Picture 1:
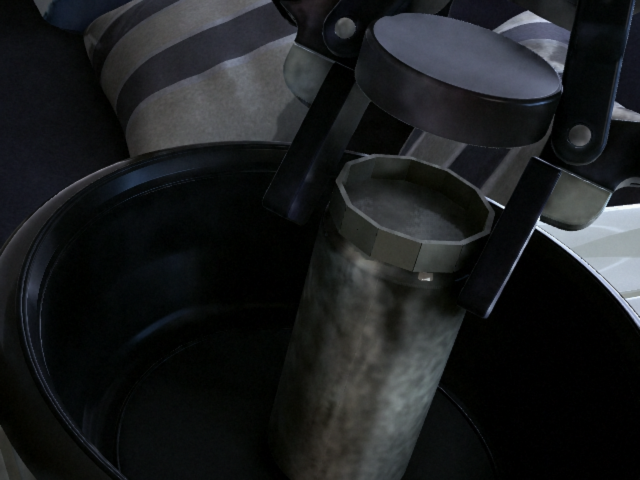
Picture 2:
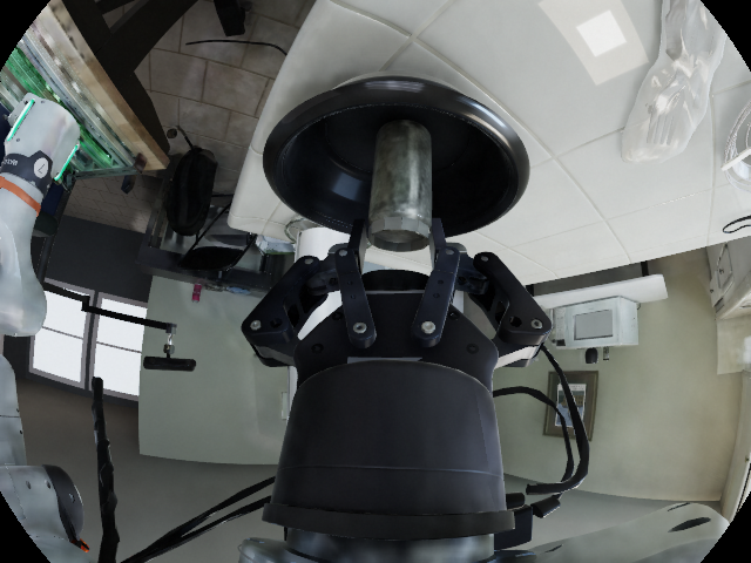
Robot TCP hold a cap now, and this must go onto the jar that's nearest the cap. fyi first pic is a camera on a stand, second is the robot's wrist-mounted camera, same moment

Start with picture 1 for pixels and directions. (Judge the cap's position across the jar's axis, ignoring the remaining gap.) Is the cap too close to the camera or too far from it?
Too far
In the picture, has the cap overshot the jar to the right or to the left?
It has overshot to the right.
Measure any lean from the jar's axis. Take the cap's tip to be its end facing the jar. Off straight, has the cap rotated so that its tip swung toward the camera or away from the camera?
Toward the camera
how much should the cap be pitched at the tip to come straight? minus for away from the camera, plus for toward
-2°
